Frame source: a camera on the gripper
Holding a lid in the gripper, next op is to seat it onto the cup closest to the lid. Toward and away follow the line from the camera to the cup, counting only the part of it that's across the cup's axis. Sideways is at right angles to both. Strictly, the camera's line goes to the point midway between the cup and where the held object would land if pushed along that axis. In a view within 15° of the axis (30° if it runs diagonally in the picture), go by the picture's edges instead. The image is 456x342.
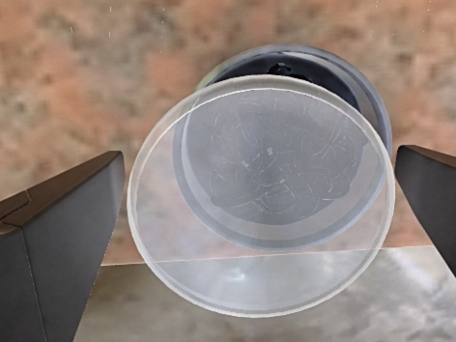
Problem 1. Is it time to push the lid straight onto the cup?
Not yet. Tilt the lid's rear end 3 degrees toward the camera, pivoting on its leading end. Move the lid 13 mm right and 5 mm toward the camera. Then slide it straight on.

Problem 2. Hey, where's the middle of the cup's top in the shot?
(282, 155)

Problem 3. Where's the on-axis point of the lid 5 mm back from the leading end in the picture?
(260, 209)

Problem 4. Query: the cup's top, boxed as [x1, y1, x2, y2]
[172, 43, 393, 252]

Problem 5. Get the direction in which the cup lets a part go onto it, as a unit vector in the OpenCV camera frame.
[-0.01, -0.23, 0.97]

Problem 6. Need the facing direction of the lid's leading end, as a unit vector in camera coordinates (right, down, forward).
[-0.01, -0.29, 0.96]

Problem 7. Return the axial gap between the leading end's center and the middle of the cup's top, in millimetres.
16

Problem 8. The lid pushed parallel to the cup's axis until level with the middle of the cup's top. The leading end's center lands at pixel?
(253, 179)

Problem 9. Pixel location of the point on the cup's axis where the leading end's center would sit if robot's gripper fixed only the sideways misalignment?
(292, 174)

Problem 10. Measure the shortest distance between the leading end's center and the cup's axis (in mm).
14

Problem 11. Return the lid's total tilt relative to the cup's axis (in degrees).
3
